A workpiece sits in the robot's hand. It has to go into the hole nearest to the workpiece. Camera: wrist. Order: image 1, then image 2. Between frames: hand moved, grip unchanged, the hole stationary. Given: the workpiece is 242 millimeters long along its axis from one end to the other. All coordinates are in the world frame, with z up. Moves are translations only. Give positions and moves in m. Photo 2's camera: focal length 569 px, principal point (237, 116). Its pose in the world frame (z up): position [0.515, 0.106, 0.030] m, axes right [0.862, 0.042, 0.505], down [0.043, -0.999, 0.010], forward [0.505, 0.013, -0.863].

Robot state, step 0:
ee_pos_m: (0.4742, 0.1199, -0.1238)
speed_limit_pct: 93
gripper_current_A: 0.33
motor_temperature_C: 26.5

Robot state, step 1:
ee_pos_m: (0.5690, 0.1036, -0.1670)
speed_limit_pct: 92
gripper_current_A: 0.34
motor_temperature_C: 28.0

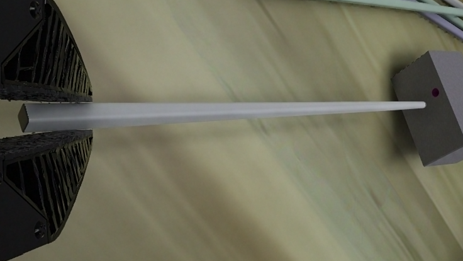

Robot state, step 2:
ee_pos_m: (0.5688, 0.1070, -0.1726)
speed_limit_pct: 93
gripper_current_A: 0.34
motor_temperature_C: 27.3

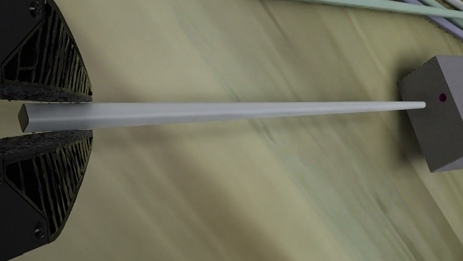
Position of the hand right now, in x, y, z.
(0.5688, 0.1070, -0.1726)

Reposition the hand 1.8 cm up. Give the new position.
(0.5688, 0.1070, -0.1546)

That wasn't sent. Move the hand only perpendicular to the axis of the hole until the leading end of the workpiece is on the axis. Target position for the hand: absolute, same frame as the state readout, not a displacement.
(0.5685, 0.1110, -0.1726)
